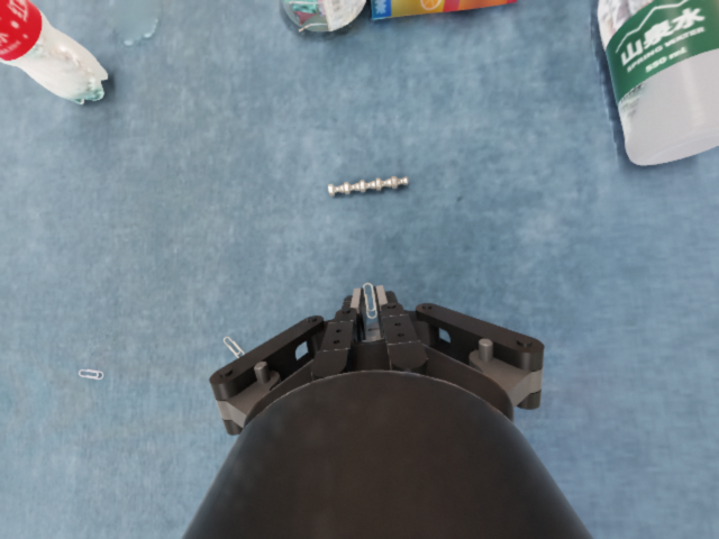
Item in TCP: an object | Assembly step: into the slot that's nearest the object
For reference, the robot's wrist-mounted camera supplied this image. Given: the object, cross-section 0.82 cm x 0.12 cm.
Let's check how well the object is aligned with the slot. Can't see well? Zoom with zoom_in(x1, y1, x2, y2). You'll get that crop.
zoom_in(310, 240, 430, 360)
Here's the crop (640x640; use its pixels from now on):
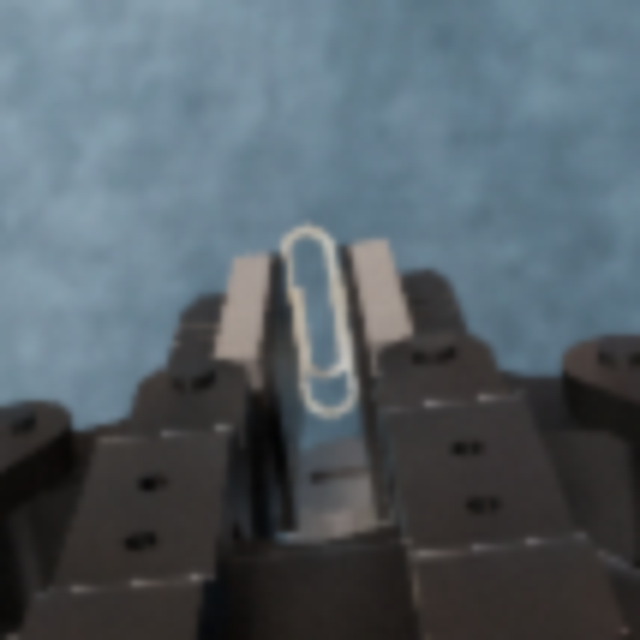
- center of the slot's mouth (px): (342, 473)
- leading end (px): (333, 415)
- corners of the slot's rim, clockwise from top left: (309, 473), (375, 463), (376, 473), (309, 483)
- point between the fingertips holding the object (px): (320, 335)
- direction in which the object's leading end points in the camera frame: [0.13, 0.95, 0.28]
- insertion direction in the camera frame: [0.17, 0.92, 0.34]
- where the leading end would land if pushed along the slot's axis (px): (341, 464)
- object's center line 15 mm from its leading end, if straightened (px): (316, 322)

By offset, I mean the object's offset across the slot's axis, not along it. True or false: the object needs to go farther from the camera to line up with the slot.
False

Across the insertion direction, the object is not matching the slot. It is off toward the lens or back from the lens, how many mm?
Back from the lens, 2 mm.

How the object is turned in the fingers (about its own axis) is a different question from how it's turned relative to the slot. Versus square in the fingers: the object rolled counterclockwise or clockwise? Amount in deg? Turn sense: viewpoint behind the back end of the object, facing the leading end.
Hard to tell from this view: somewhere between 17° clockwise and 25° counterclockwise. I'd look again from closer, or from another side.

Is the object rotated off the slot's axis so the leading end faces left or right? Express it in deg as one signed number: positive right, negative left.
-2

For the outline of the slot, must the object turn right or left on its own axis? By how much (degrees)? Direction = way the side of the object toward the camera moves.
Hard to tell from this view: somewhere between 23° left and 19° right. A closer look or another angle would help.
